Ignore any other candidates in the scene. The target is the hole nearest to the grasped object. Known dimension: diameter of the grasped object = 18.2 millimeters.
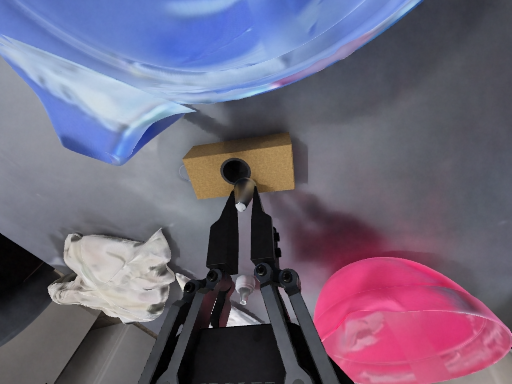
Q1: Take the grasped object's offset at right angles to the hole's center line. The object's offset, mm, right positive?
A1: 10.4 mm

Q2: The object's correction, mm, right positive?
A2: -10.4 mm

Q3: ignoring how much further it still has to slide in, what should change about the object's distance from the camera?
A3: make it closer

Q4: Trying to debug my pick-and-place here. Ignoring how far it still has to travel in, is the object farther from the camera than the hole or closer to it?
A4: Farther

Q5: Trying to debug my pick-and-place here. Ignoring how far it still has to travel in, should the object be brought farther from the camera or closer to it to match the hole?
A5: Closer

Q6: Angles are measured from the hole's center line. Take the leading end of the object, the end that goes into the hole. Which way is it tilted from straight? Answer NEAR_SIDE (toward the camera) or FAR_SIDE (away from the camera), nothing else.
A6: FAR_SIDE

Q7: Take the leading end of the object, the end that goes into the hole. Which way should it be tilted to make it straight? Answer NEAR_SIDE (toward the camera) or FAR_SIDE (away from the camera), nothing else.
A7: NEAR_SIDE

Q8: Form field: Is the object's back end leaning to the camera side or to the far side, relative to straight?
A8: The back end leans 5° to the camera side.
